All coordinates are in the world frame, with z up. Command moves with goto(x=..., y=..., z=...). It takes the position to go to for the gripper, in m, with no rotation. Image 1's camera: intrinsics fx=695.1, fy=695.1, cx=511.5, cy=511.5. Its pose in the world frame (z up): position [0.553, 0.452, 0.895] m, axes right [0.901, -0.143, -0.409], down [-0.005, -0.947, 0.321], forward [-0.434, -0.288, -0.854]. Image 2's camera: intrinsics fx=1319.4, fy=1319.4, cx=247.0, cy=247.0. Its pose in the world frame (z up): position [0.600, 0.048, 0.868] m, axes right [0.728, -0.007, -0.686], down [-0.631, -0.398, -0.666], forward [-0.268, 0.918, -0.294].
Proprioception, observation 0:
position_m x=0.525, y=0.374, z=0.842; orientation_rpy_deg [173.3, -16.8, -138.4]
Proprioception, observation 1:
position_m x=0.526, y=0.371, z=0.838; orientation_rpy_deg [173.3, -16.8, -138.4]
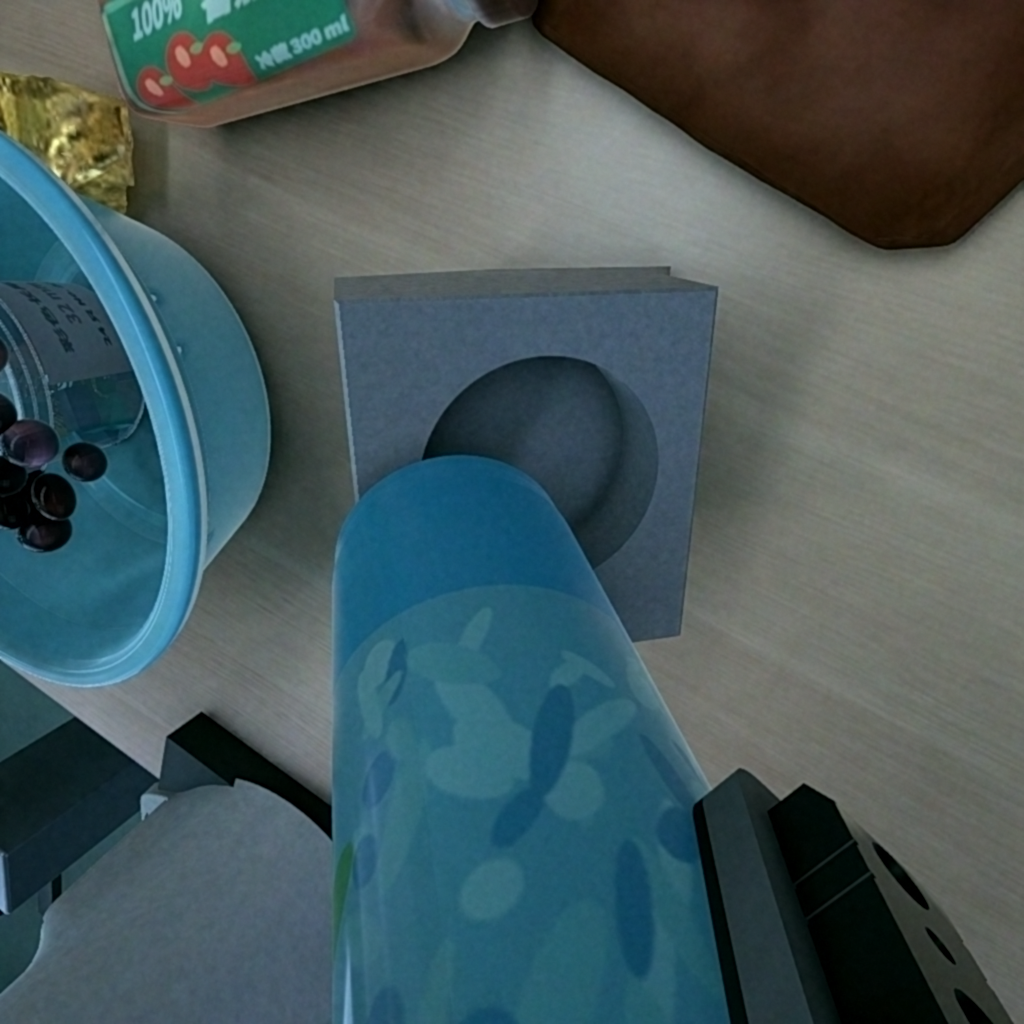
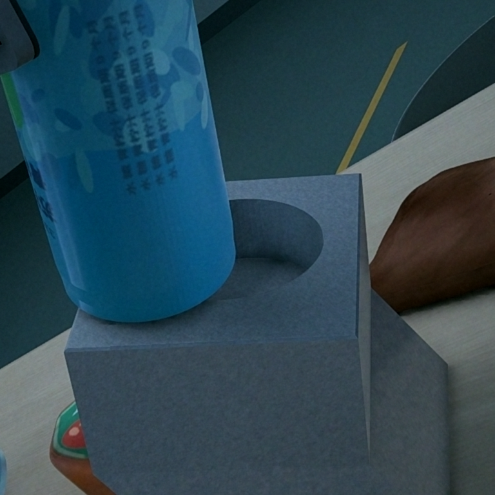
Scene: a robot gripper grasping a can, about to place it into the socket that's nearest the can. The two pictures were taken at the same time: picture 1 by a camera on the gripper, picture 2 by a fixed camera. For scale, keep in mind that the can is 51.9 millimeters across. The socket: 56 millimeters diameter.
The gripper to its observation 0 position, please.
goto(x=0.525, y=0.374, z=0.842)

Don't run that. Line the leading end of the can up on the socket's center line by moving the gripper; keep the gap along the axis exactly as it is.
goto(x=0.546, y=0.383, z=0.826)
